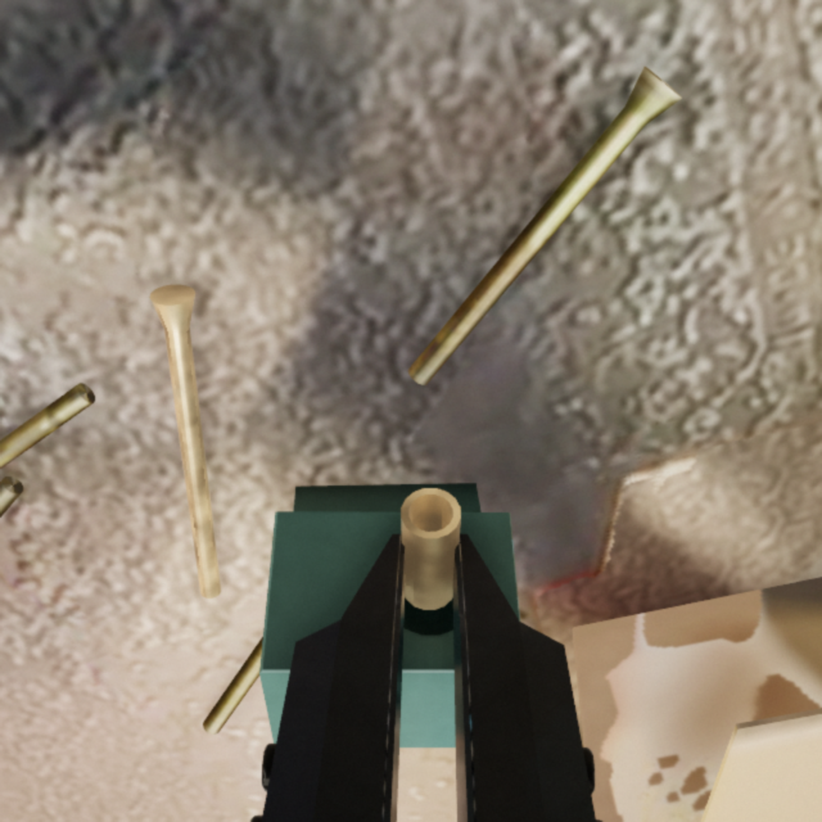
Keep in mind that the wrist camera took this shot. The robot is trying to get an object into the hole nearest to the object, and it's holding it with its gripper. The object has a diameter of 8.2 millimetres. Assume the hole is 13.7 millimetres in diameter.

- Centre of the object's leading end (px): [428, 585]
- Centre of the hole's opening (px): [429, 595]
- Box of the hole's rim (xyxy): [385, 558, 474, 635]
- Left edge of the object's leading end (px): [401, 584]
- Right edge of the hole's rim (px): [474, 598]
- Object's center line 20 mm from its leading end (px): [430, 515]
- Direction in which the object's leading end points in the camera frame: [0.00, 0.63, 0.78]
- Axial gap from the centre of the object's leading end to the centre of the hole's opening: 2.7 mm
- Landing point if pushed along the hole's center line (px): [428, 594]
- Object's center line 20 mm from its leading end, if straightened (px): [434, 510]
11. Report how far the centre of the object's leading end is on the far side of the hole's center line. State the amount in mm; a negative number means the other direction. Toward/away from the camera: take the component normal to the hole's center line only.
0.1
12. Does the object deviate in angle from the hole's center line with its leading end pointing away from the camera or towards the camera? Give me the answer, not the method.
Away
